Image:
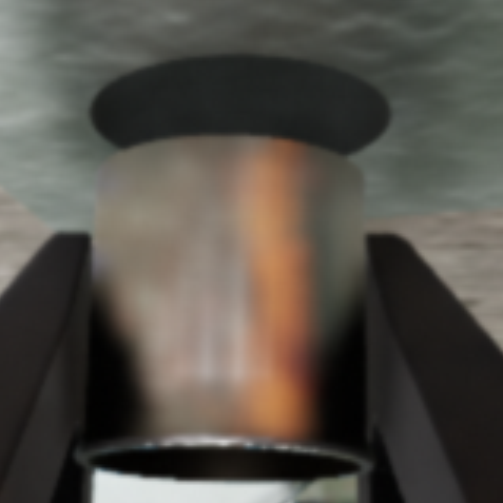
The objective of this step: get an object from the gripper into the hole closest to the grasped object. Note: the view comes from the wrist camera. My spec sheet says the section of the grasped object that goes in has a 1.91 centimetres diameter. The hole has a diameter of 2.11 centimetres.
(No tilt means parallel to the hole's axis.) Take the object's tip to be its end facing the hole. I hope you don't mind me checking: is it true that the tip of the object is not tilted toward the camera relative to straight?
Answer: No
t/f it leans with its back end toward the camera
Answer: false
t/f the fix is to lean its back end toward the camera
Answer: true
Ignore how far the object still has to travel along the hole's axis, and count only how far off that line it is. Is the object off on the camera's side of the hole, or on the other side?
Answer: the other side
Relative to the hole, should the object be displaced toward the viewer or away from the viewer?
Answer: Toward the viewer
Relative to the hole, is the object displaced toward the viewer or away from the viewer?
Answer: Away from the viewer
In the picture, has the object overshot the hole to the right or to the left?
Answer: It has overshot to the left.
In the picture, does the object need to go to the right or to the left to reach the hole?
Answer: It needs to go to the right.
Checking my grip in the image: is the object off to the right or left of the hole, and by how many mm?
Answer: Left, 0.6 mm
